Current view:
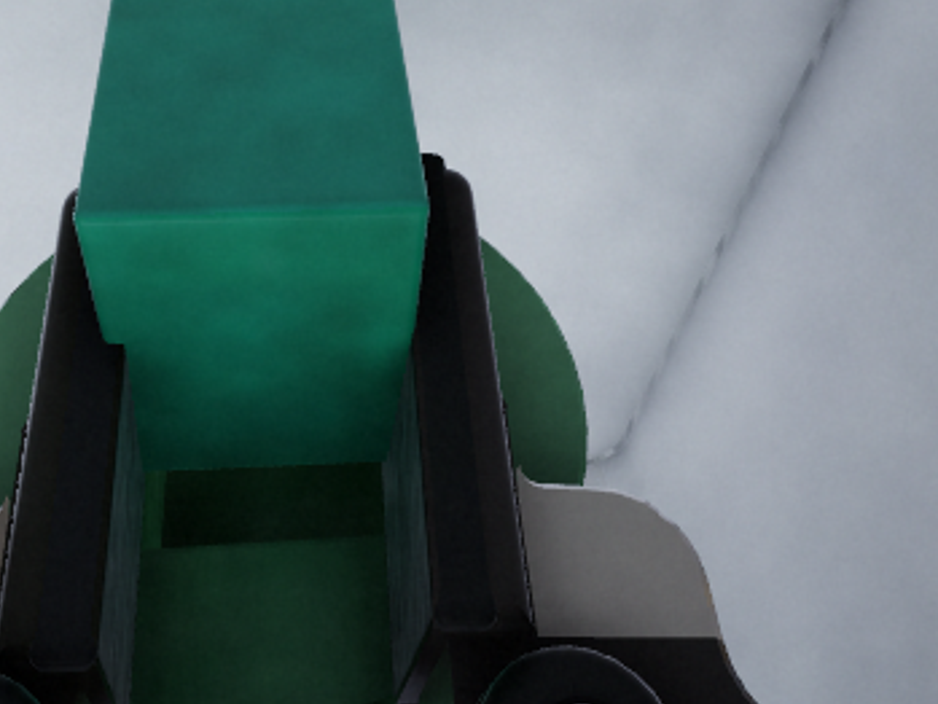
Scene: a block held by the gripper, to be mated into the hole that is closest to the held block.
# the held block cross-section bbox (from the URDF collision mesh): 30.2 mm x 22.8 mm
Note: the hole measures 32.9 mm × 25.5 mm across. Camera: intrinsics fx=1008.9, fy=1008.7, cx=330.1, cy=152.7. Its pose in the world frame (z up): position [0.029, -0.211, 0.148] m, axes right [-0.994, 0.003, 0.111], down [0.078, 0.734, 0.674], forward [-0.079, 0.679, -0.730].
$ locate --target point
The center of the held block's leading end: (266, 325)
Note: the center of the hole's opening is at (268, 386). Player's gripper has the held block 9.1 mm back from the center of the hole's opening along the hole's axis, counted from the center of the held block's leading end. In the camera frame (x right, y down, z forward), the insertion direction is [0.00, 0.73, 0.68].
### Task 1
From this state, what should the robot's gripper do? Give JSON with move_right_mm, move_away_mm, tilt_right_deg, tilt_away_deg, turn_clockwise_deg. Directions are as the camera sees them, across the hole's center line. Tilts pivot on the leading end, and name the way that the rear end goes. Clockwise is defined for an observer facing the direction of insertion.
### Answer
{"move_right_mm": -0.2, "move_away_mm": -0.8, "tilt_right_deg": -1, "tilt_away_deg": 2, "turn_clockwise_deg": 0}
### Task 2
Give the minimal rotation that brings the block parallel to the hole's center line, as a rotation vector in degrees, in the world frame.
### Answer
[2, 0, 1]
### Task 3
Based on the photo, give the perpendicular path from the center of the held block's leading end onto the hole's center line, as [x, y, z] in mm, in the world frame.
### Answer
[0.2, 0.0, 0.8]
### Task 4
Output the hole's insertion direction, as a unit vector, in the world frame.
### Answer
[0.00, 1.00, 0.00]
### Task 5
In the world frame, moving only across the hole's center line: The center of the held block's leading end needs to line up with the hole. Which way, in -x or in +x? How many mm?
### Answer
+x, 0.2 mm
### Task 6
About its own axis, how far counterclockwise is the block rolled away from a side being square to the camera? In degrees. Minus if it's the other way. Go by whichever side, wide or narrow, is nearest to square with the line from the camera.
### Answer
-2
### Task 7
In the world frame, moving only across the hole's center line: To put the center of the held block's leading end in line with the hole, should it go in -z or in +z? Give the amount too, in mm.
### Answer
+z, 0.8 mm
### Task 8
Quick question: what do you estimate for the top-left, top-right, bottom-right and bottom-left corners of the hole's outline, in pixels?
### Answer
(154, 269), (378, 258), (412, 533), (129, 550)
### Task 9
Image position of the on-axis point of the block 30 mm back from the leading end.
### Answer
(254, 88)
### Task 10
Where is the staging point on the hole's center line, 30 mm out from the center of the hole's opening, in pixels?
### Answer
(252, 174)
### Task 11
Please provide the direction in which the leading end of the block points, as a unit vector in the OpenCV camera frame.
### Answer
[-0.01, 0.72, 0.70]
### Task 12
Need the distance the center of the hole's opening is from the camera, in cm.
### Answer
10.6 cm
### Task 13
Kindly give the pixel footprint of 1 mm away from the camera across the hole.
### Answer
8.3
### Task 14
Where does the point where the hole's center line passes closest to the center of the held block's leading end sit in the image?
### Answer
(264, 332)
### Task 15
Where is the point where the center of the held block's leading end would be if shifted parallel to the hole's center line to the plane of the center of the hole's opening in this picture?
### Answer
(270, 379)
